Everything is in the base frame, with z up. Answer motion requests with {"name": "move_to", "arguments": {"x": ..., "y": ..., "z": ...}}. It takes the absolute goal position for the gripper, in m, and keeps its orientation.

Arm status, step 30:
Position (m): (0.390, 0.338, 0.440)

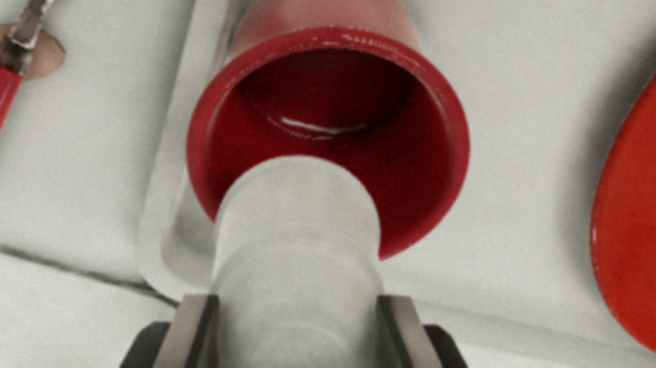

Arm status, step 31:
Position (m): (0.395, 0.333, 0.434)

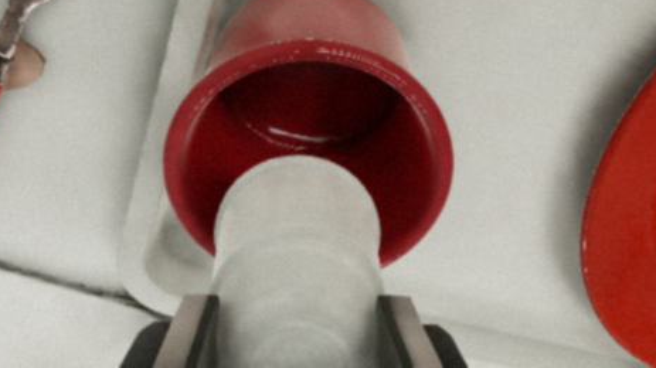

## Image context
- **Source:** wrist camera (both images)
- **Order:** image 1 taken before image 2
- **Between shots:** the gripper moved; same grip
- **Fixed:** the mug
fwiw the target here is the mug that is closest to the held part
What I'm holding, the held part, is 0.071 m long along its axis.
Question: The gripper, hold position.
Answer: {"name": "move_to", "arguments": {"x": 0.395, "y": 0.333, "z": 0.434}}
